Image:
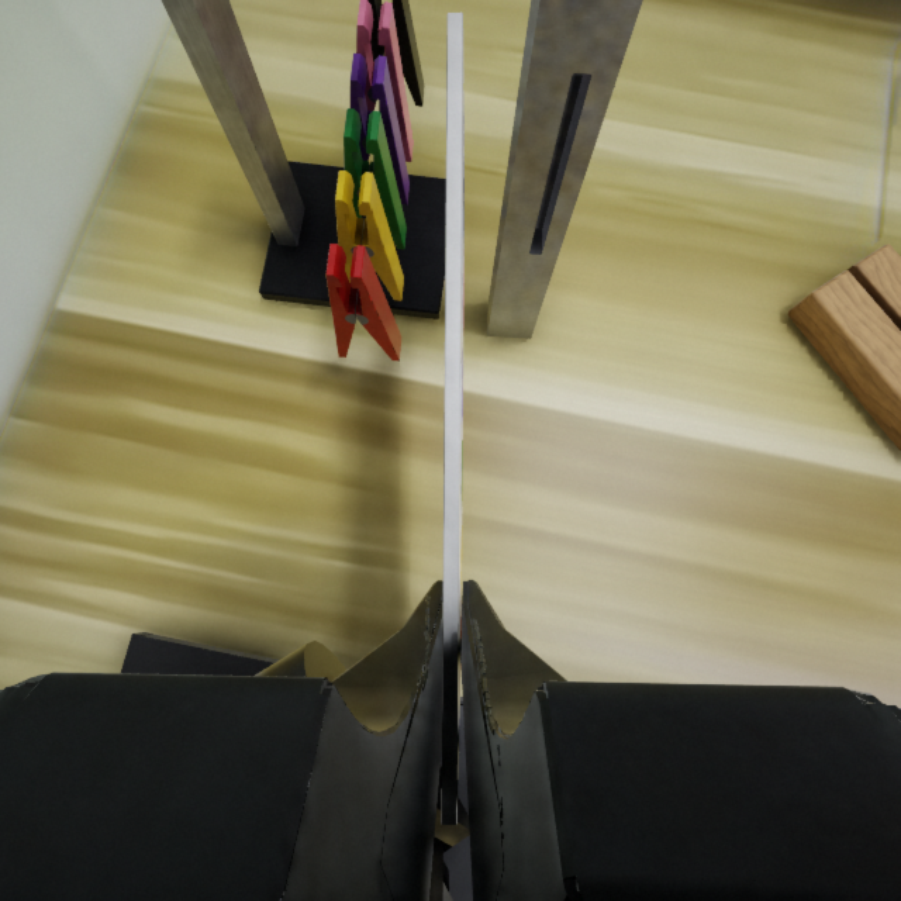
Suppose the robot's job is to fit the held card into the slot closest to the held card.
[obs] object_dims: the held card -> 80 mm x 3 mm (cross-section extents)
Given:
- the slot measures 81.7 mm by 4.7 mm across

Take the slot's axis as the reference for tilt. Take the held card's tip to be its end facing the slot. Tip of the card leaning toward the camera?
Yes
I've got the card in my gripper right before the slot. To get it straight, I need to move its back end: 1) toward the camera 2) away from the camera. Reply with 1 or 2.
1
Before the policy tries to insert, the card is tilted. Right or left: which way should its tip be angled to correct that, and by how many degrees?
Right, 2.2 degrees
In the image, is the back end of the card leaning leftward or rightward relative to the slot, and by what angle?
Rightward, 2.2°
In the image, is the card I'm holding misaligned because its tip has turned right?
No
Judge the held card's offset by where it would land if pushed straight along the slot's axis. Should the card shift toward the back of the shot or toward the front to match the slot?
Toward the back
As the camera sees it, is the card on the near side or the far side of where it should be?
the near side
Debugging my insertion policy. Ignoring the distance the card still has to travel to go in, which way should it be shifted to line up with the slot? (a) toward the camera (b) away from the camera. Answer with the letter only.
b
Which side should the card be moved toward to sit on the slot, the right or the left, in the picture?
right
